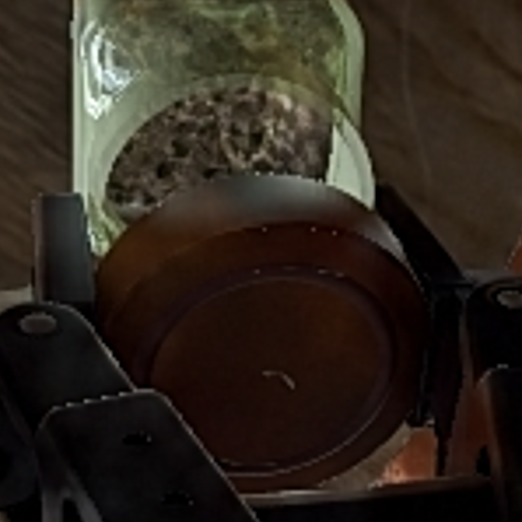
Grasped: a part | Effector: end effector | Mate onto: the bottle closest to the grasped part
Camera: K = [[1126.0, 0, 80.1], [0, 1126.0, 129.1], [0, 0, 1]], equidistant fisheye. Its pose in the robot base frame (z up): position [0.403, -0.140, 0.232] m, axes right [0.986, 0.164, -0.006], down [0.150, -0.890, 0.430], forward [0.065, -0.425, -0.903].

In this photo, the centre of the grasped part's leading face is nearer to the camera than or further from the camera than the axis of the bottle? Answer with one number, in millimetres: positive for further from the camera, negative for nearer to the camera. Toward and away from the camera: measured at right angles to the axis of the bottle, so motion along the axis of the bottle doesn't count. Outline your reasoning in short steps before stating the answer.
Leading end at (249, 320), bottle at (232, 207)
Gap along the axis ≈ 7.3 mm
Pushed straight on, it lands at (243, 290)
Its miss has a component of 83.3 px further from the camera
Scale that way ≈ 6.2 px/mm
Offset = 83.3 / 6.2 = 13.4 mm
So: 13.4

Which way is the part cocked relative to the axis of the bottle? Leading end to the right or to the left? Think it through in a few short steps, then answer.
Leading end at (249, 320)
10 mm back along its center line: (263, 366)
If it were straight, that would be at (259, 366)
The difference has a component of 4.3 px to the right
At about 7.93 px/mm, that's 4.3 / 7.93 = 0.5 mm
Its tail end leans asin(0.5 / 10) = 3° that way, so its leading end points to the left
So: left

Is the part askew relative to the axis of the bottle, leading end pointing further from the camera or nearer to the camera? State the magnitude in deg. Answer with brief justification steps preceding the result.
If it were straight, the part would be seen about 36° from end-on
It's seen about 38° from end-on
Its tail end leans 38 - 36 = 2° further from the camera, so its leading end points nearer to the camera
So: nearer, 2°

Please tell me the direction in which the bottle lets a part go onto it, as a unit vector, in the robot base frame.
[0.00, 0.00, -1.00]

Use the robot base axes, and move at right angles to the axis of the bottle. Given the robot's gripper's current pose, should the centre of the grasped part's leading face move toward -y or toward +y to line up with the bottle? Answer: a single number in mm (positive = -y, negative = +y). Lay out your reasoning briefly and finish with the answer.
Move to the right ≈ 1.0 mm, along [0.91, 0.41, 0.00]
Move further from the camera ≈ -13.4 mm, along [0.41, -0.91, 0.00]
y: 1.0 × 0.41 + -13.4 × -0.91 = 12.6 mm
So: -12.6

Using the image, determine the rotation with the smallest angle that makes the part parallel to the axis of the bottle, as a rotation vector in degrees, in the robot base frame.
[0, -3, 0]

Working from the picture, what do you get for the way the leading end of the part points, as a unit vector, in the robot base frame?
[-0.06, 0.00, -1.00]
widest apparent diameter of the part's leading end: 333 px
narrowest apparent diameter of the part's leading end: 266 px
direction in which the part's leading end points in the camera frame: [-0.05, -0.44, 0.90]
